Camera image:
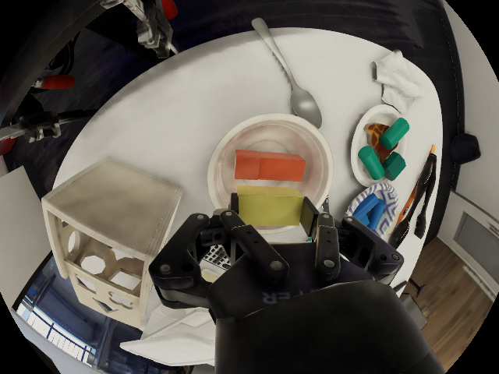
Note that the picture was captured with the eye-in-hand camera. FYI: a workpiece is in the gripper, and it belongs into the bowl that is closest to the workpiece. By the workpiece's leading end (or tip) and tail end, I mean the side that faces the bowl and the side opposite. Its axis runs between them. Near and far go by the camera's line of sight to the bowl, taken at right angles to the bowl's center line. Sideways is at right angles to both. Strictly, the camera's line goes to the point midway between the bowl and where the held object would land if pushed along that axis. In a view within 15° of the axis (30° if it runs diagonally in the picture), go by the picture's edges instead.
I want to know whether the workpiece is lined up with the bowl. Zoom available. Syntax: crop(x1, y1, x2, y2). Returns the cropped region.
crop(150, 30, 380, 260)
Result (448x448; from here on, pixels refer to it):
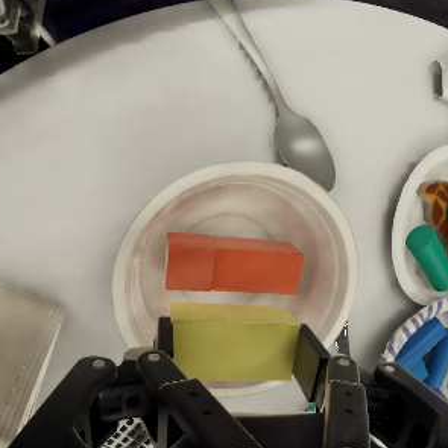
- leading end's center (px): (225,330)
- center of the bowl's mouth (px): (244,294)
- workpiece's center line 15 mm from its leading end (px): (230,341)
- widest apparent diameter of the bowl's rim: 230 px
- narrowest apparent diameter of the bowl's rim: 207 px
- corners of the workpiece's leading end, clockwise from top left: (170,301), (282,306), (275,356), (167,354)
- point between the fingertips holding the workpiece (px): (231,333)
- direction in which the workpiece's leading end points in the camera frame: [-0.07, -0.27, 0.96]
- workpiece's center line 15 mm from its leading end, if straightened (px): (231,345)
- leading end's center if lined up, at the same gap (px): (257,313)
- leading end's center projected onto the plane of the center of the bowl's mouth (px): (216,309)
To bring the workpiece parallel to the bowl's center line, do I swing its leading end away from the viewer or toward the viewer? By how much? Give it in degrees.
toward, 9°
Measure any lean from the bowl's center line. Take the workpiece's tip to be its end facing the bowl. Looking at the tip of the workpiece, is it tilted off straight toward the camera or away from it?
Away
